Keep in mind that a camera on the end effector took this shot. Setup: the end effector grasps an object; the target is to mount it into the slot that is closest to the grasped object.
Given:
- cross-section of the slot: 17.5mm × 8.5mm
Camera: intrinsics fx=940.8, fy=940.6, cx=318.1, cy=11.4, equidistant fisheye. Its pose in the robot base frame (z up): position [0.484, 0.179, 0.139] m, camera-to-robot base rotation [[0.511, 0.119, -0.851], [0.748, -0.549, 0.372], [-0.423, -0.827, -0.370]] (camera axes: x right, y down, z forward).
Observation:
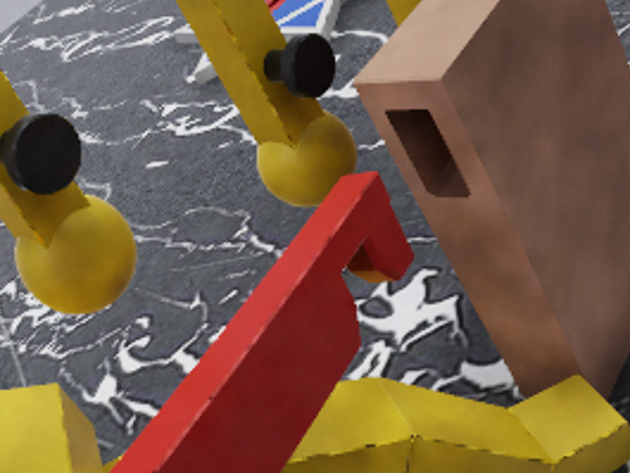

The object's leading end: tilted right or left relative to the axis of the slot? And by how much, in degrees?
2° left
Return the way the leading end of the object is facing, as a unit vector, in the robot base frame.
[-0.50, 0.86, -0.12]
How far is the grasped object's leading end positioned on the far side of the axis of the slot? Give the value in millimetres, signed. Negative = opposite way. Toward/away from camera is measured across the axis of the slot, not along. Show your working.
Leading end at (381, 216), slot at (429, 155)
Gap along the axis ≈ 16.0 mm
Pushed straight in, it lands at (436, 142)
Its miss has a component of 14.5 px towards the camera
Scale that way ≈ 4.04 px/mm
Offset = 14.5 / 4.04 = 3.6 mm
=> -3.6
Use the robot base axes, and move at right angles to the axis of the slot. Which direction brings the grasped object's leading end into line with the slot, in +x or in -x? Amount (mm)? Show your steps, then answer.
Move right ≈ 0.3 mm, along [0.63, 0.21, -0.74]
Move away from the camera ≈ 3.6 mm, along [-0.71, -0.24, -0.67]
x: 0.3 × 0.63 + 3.6 × -0.71 = -2.4 mm
=> 2.4 mm -x
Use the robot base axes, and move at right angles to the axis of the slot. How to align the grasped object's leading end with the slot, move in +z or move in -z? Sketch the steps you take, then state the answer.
Move right ≈ 0.3 mm, along [0.63, 0.21, -0.74]
Move away from the camera ≈ 3.6 mm, along [-0.71, -0.24, -0.67]
z: 0.3 × -0.74 + 3.6 × -0.67 = -2.6 mm
=> -z
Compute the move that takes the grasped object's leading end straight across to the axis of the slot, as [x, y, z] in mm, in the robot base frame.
[-2.3, -0.8, -2.6]
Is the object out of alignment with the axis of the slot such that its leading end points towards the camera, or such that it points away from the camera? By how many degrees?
13° away
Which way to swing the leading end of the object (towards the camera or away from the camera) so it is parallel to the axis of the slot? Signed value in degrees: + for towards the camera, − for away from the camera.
13
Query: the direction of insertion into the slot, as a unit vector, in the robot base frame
[-0.32, 0.95, 0.00]
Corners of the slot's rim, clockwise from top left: (383, 110), (428, 109), (473, 198), (429, 196)
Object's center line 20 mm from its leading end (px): (316, 312)
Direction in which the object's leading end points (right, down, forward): [0.44, -0.43, 0.79]
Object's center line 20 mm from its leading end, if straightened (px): (300, 323)
